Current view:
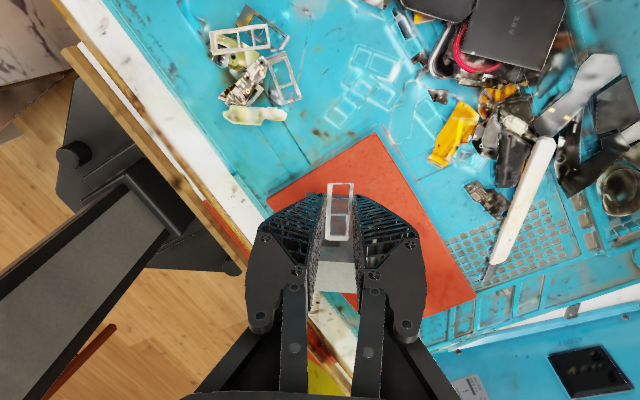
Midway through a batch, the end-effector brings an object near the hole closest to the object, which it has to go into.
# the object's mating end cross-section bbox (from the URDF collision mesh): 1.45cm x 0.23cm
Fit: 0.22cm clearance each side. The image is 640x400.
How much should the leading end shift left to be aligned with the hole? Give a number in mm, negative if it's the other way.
6.0
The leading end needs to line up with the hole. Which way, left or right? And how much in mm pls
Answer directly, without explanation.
left, 6.0 mm
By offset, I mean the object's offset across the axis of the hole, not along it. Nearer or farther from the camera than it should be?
nearer
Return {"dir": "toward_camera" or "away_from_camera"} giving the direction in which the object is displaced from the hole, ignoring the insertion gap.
{"dir": "toward_camera"}
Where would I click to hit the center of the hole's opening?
[326, 243]
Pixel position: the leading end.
[336, 239]
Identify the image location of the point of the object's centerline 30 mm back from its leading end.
[339, 193]
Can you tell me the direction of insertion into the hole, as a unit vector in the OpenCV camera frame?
[-0.06, 0.87, 0.48]
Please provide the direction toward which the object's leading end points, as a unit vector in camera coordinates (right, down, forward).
[-0.04, 0.91, 0.41]
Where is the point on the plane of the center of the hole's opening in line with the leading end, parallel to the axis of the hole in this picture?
[335, 249]
